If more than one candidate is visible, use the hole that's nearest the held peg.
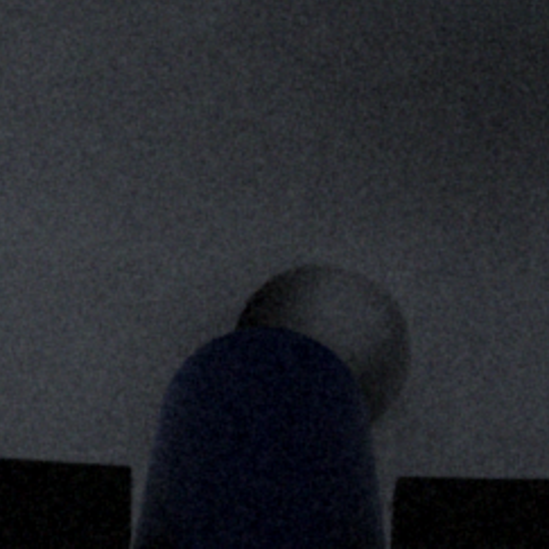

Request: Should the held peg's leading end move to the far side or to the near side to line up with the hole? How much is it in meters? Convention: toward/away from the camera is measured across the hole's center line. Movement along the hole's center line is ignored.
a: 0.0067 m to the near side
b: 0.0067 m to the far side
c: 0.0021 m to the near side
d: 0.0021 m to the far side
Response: b
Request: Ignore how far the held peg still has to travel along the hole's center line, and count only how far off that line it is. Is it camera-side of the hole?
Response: Yes.
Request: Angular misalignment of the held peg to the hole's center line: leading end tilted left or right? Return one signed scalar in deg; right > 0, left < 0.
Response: 1
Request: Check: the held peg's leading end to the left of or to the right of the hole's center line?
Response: Left
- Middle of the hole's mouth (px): (322, 352)
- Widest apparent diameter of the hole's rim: 179 px
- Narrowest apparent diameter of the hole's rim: 174 px
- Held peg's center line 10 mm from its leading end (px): (261, 496)
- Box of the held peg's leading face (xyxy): [158, 324, 370, 532]
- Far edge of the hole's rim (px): (325, 440)
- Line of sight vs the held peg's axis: 26 degrees
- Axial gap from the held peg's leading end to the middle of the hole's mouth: 0.0293 m
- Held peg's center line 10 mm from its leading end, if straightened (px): (263, 497)
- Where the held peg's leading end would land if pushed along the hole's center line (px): (266, 285)
